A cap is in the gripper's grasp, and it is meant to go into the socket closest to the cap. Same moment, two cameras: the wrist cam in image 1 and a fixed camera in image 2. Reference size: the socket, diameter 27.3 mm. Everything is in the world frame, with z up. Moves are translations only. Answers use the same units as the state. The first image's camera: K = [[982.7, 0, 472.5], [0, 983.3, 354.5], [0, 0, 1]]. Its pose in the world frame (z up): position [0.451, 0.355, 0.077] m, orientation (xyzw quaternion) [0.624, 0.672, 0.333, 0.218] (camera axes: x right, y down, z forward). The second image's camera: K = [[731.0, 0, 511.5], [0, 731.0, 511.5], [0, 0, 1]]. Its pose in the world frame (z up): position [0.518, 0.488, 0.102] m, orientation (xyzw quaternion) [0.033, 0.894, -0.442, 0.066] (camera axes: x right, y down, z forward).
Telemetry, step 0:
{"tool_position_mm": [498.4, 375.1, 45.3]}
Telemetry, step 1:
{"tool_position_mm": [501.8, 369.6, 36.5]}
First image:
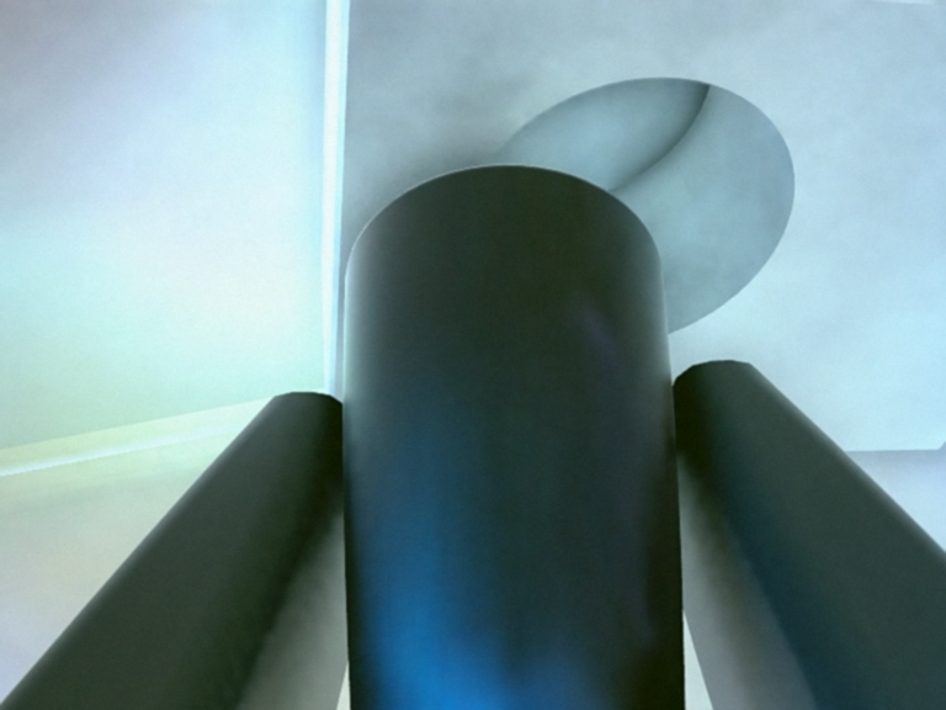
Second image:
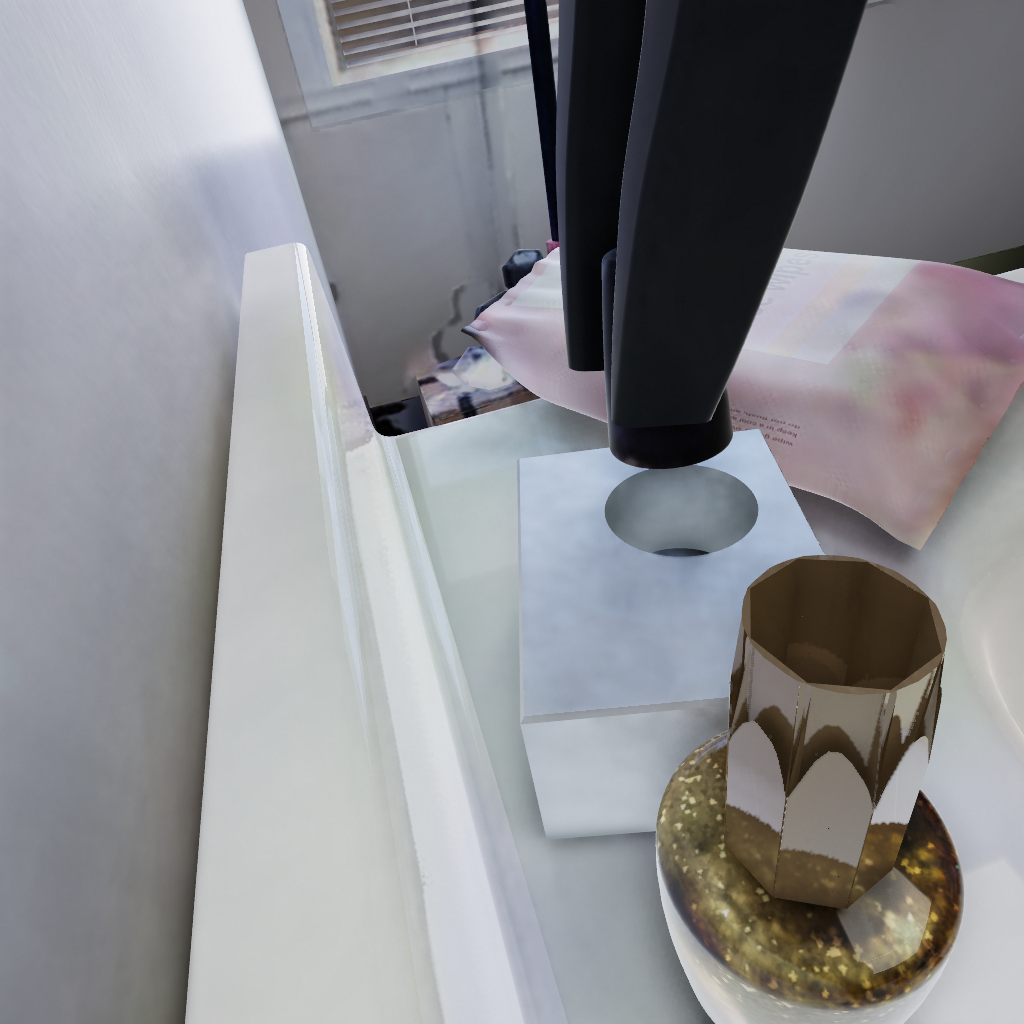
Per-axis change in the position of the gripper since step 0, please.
[3.4, -5.5, -8.8]
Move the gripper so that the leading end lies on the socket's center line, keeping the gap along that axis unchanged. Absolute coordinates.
[502.1, 380.7, 36.5]
